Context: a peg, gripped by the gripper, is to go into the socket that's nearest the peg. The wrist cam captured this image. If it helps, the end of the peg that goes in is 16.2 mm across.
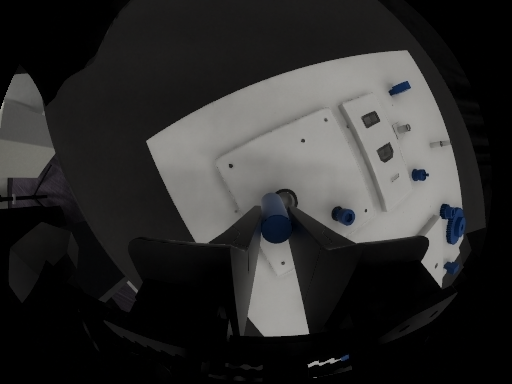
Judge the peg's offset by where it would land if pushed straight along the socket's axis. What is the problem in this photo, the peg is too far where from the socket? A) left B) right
A
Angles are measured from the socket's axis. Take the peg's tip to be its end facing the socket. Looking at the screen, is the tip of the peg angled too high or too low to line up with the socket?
Too high
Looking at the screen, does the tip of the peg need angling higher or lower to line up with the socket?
Lower
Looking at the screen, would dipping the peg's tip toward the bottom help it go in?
Yes
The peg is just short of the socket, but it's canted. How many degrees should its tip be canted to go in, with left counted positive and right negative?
+6°
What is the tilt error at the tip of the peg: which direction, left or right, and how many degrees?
Right, 6°
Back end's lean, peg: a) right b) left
b
